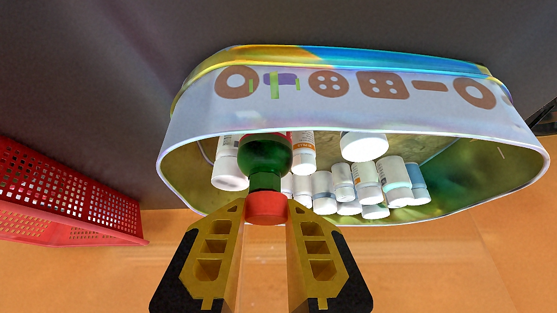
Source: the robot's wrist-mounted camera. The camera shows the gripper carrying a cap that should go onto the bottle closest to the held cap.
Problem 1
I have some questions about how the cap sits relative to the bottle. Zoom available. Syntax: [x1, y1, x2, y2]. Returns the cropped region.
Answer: [220, 140, 320, 240]
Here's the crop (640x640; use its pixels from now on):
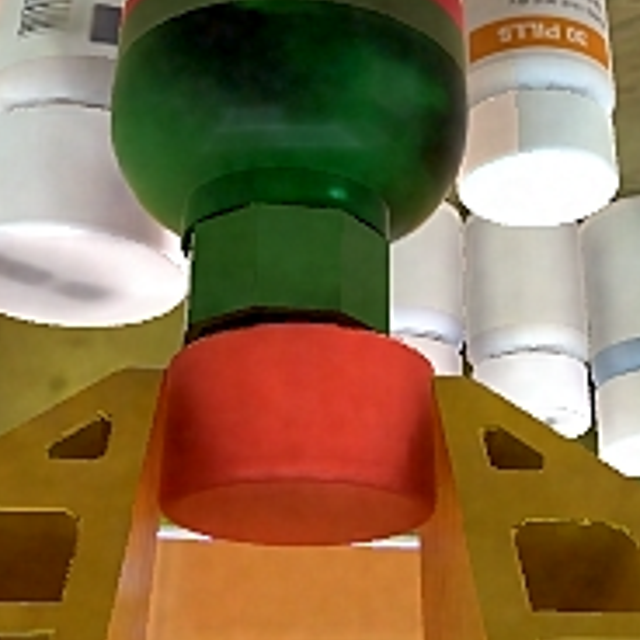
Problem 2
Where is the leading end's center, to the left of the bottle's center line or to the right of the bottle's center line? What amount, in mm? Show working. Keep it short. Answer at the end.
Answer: Leading end at (302, 371), bottle at (285, 346)
Gap along the axis ≈ 2.6 mm
Pushed straight on, it lands at (302, 347)
Its miss has a component of 17.3 px to the right
Scale that way ≈ 9.67 px/mm
Offset = 17.3 / 9.67 = 1.8 mm
Final answer: Right, 1.8 mm
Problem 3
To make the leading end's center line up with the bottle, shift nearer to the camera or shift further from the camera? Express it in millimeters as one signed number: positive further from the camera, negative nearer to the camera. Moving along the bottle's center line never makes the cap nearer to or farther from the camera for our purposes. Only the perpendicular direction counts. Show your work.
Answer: Leading end at (302, 371), bottle at (285, 346)
Gap along the axis ≈ 2.6 mm
Pushed straight on, it lands at (302, 347)
Its miss has a component of 0.4 px further from the camera
Scale that way ≈ 3.52 px/mm
Offset = 0.4 / 3.52 = 0.1 mm
Final answer: -0.1
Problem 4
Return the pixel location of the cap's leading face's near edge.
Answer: (304, 320)
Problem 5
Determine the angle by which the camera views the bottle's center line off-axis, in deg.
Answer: 69 deg
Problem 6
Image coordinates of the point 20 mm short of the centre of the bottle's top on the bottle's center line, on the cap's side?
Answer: (278, 544)
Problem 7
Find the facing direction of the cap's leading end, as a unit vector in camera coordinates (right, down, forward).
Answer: [0.00, -0.85, 0.52]
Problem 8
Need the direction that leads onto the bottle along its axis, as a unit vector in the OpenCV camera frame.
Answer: [0.00, -0.85, 0.52]
